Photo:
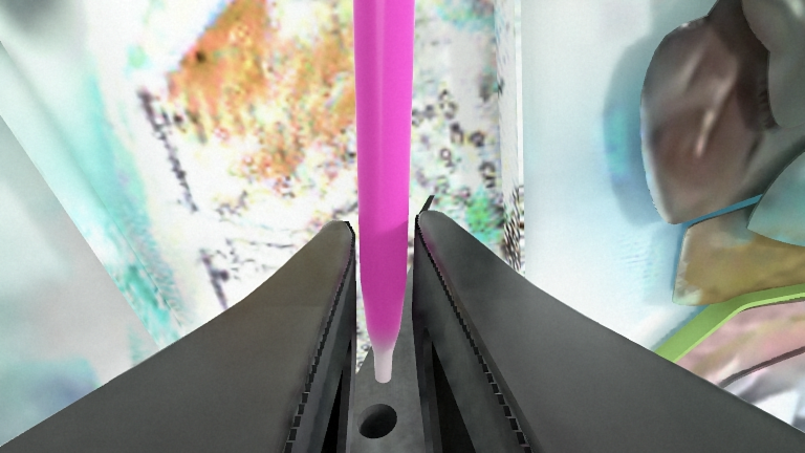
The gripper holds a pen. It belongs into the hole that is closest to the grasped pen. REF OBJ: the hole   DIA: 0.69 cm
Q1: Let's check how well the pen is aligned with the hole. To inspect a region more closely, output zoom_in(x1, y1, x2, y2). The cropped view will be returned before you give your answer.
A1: zoom_in(220, 243, 430, 453)
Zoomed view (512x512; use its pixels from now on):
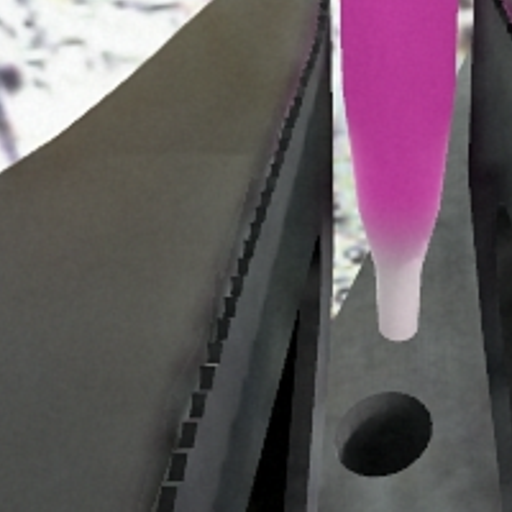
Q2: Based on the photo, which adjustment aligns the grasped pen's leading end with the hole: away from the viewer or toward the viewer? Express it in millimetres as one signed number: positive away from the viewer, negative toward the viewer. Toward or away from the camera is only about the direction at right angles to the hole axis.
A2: -6
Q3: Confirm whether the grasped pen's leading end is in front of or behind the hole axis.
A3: Behind
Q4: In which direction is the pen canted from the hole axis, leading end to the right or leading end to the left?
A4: Left
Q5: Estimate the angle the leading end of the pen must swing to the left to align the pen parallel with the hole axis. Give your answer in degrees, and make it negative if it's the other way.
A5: -11
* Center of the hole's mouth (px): (383, 433)
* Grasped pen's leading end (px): (398, 326)
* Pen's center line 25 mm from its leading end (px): (399, 46)
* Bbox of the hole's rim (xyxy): [333, 391, 432, 477]
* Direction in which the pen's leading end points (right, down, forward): [-0.02, 0.84, 0.54]
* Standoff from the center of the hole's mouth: 3 mm
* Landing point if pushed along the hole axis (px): (406, 354)
